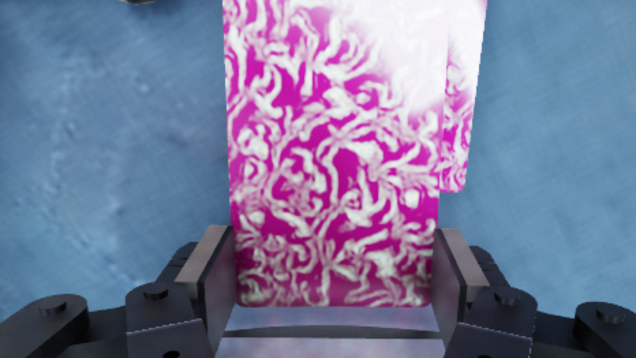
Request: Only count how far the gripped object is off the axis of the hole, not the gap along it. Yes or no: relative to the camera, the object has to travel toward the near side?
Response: Yes
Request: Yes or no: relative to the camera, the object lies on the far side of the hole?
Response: Yes
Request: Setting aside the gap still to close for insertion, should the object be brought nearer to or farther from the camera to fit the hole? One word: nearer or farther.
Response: nearer
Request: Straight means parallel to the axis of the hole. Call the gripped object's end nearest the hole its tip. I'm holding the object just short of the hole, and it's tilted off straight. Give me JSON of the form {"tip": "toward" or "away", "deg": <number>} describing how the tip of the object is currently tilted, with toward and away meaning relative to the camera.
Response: {"tip": "toward", "deg": 6}
